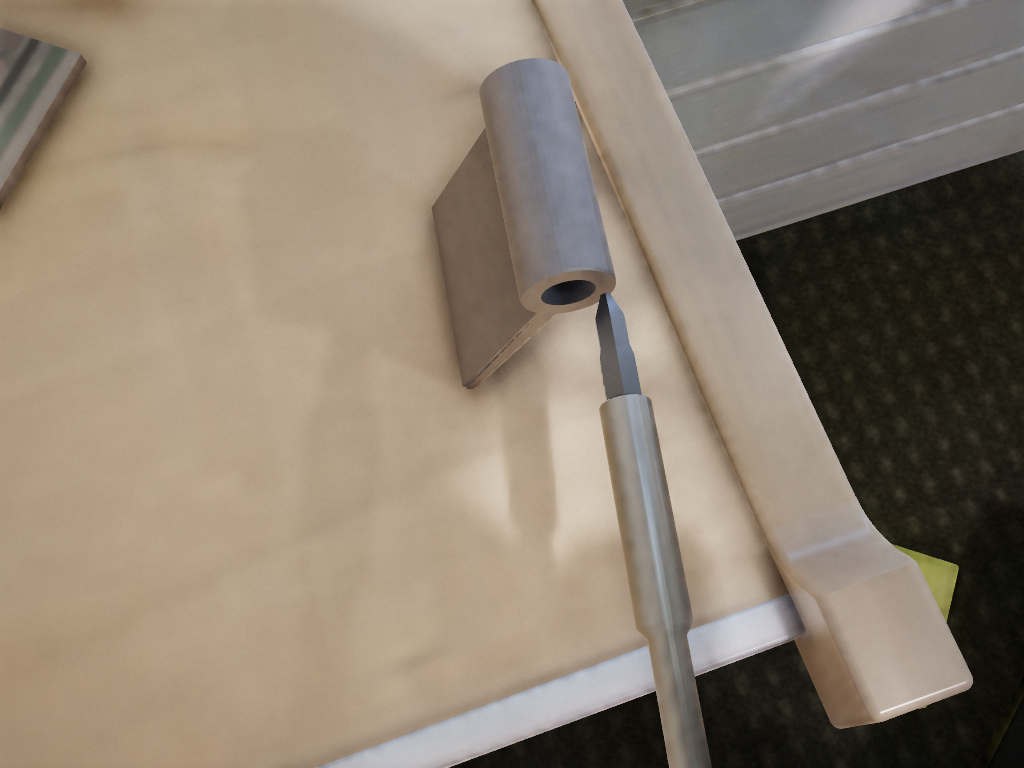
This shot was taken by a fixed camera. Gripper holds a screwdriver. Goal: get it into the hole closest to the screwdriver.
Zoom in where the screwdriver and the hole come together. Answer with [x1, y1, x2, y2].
[480, 230, 700, 450]
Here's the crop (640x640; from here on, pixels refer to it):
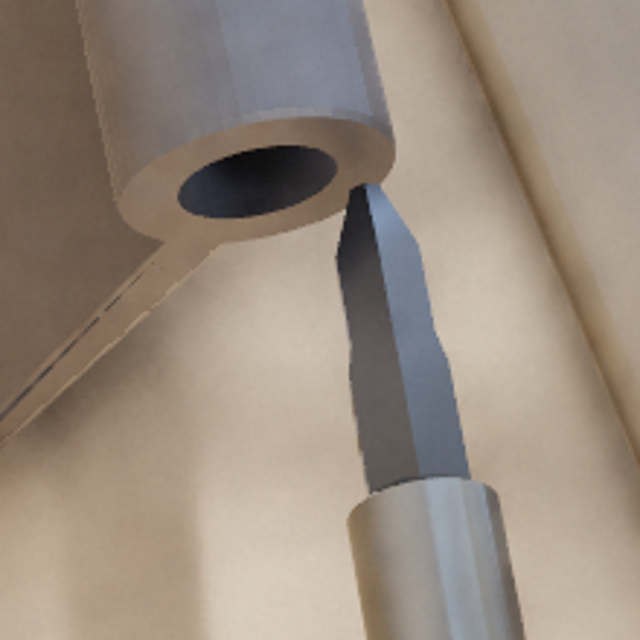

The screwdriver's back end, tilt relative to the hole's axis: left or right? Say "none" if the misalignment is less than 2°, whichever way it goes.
left

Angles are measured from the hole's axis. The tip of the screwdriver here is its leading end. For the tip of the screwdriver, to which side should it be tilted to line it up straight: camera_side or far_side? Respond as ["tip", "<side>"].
["tip", "camera_side"]

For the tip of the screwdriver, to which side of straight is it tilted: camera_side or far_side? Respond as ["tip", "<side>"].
["tip", "far_side"]
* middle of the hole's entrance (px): (257, 182)
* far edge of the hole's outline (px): (265, 214)
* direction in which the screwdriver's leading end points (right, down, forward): [-0.12, -0.89, 0.44]
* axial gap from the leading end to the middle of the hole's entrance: 1.8 mm
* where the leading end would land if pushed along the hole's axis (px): (358, 164)
